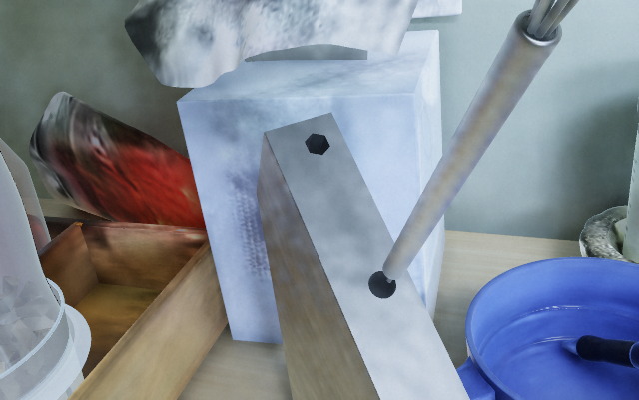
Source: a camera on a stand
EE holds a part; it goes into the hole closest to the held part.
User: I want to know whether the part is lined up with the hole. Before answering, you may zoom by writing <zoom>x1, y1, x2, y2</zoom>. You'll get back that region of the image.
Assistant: <zoom>340, 220, 440, 320</zoom>
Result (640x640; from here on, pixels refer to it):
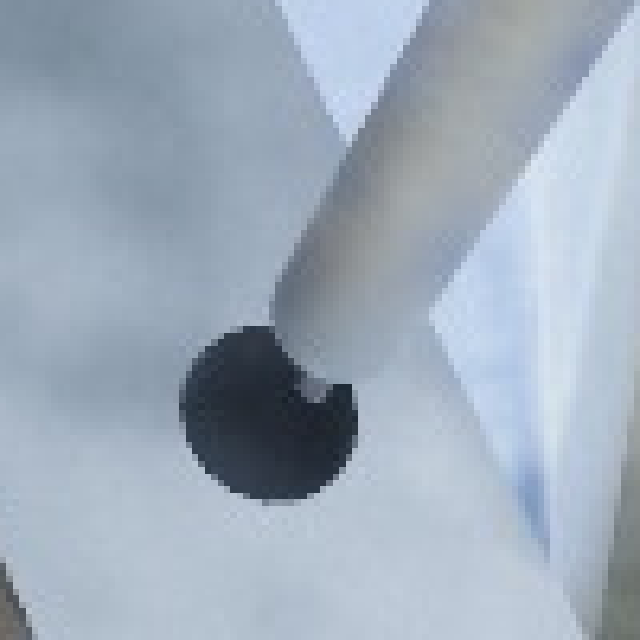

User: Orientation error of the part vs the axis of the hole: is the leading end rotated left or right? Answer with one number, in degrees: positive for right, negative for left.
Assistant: 3

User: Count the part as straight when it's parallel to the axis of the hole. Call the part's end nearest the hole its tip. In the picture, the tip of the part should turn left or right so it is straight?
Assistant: left

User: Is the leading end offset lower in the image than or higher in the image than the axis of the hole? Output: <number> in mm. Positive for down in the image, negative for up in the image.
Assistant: -0.1

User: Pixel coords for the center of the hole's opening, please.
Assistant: [270, 413]

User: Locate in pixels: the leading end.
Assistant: [315, 356]

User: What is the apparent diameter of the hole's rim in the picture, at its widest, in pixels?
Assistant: 185 px

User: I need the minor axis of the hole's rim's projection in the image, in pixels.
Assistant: 169 px

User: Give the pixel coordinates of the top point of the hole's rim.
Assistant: [266, 325]

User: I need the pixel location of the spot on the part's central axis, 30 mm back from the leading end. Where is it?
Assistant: [473, 94]

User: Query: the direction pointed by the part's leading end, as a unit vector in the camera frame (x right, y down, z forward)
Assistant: [-0.08, 0.42, 0.90]

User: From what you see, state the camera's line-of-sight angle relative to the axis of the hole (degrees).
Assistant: 21°

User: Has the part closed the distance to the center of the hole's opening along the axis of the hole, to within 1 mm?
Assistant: no

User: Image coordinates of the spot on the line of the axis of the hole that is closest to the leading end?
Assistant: [316, 359]

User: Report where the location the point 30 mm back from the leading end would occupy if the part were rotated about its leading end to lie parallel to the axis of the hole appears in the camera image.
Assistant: [524, 111]

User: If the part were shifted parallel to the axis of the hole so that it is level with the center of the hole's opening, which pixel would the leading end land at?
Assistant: [269, 410]
